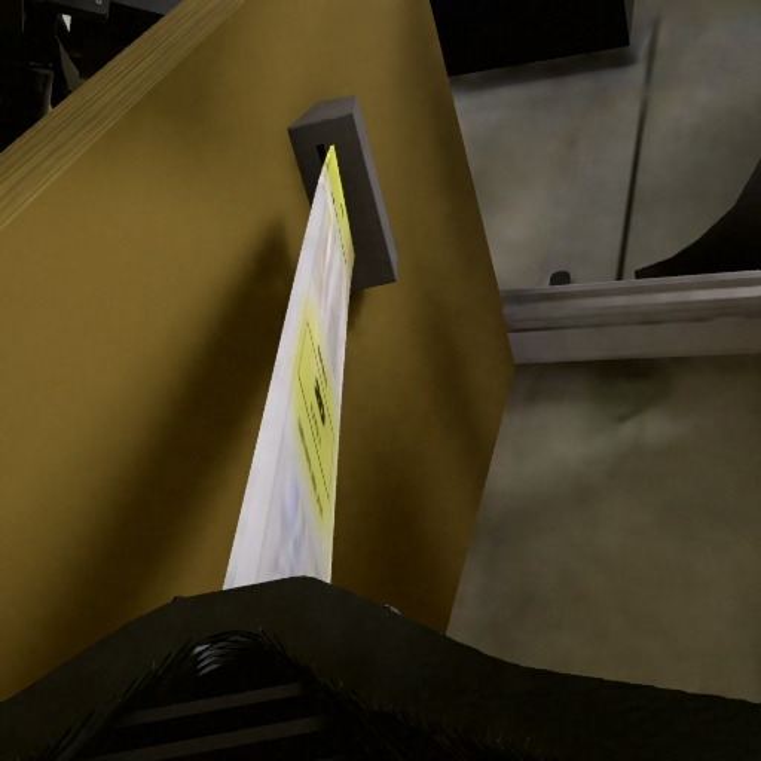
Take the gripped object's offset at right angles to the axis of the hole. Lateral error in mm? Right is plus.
3.0 mm

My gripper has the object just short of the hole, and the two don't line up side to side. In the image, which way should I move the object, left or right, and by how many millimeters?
Left, 3.0 mm

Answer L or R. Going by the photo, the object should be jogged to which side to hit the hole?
L

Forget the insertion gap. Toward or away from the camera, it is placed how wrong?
Too much toward the camera

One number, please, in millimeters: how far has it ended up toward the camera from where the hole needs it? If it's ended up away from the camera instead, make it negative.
+6.8 mm

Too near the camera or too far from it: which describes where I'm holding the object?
Too near the camera.

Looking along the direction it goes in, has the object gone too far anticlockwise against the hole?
No

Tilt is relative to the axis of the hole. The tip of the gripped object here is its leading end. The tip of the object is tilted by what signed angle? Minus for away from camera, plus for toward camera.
-7°
